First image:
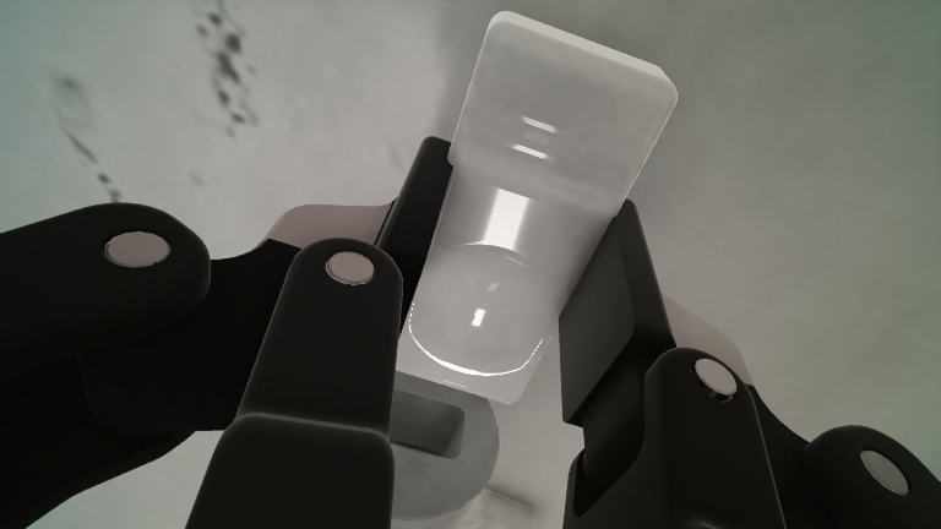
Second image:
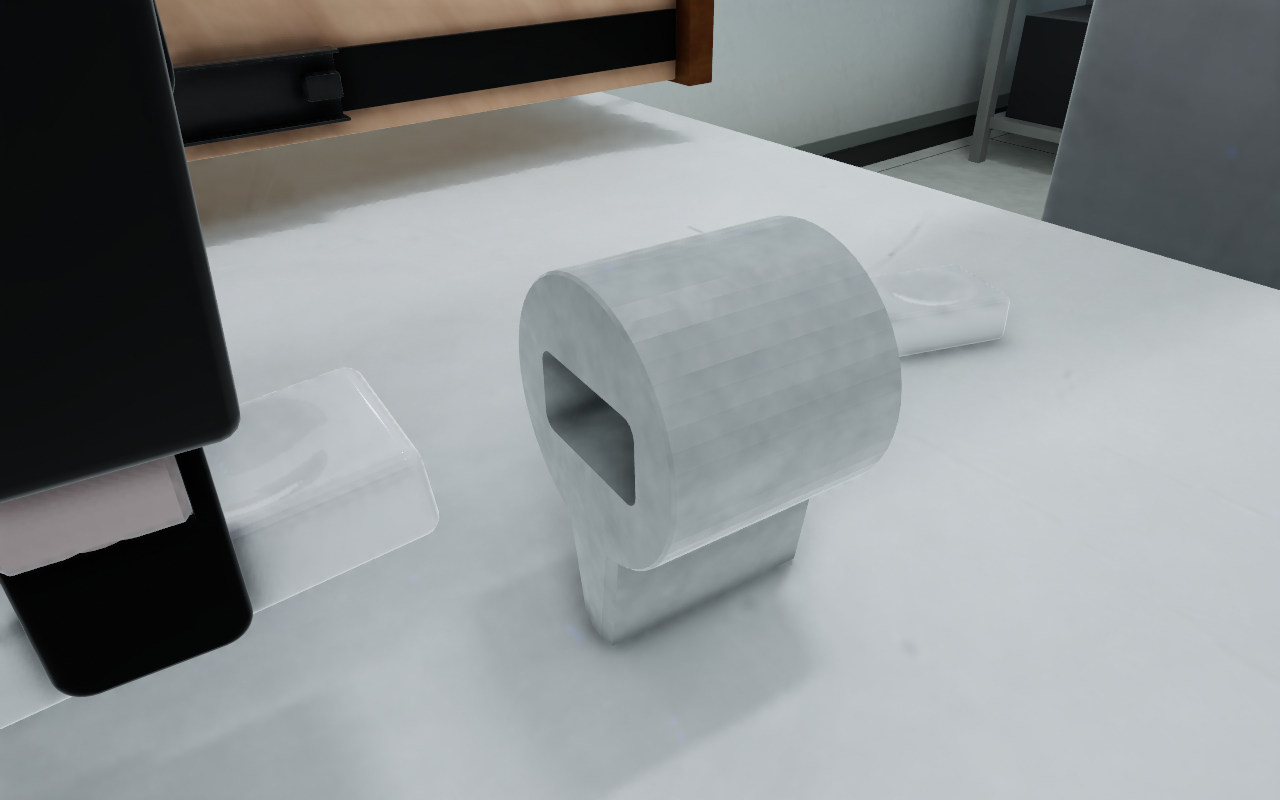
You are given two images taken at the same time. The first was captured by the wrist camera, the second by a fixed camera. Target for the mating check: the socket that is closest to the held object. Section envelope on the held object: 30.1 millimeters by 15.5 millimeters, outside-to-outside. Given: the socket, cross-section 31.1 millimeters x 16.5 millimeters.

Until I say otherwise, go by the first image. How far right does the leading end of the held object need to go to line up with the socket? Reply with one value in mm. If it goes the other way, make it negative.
-5.0
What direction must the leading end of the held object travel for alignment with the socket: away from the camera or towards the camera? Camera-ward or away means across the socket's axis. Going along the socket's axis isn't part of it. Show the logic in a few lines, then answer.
The first image: leading end at (452, 367), socket at (407, 418)
The second image: leading end at (400, 440), socket at (586, 424)
Let g be the gap along the axis, d the offset away from the first image's camera, and s the offset to the right in the first image
s ≈ 5.0 mm
In the first image it looks 13.7 mm out along the axis: 0.59 g + 0.81 d - 0.02 s = 13.7
In the second image it looks 27.5 mm out along the axis: 0.92 g + 0.28 d + 0.26 s = 27.5
Solving: g = 29.9 mm, d = -4.8 mm
=> away
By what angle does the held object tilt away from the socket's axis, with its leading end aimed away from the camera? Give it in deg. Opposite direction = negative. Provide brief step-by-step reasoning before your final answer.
If it were straight, the held object would be seen about 43° from end-on
It's seen about 47° from end-on
Its rear end leans 47 - 43 = 4° away from the camera, so its leading end points towards the camera
=> -4
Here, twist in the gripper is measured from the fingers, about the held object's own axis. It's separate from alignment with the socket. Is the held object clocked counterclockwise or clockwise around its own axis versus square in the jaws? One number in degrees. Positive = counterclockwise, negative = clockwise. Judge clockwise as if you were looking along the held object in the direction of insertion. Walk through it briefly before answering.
Across its leading end, its midline runs from (389, 348) to (514, 386)
Square in the fingers, that would run from (389, 349) to (514, 385)
So it's rolled about 1° clockwise
=> -1
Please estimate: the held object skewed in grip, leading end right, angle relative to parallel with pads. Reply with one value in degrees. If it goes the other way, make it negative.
1
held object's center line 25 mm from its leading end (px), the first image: (489, 279)
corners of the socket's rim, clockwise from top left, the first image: (358, 378), (466, 409), (460, 461), (340, 430)
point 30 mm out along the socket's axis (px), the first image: (438, 344)
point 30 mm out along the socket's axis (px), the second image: (413, 484)
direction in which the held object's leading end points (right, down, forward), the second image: [0.83, -0.36, 0.42]
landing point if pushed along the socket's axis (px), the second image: (572, 386)
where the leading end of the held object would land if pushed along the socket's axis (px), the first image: (418, 441)
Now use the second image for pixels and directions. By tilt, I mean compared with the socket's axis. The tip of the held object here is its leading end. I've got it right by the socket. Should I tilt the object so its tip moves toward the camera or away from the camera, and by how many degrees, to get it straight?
Tip away from the camera, 2°
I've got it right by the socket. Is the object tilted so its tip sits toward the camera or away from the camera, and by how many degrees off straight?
Tip toward the camera, 2°
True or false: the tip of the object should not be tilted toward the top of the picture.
True
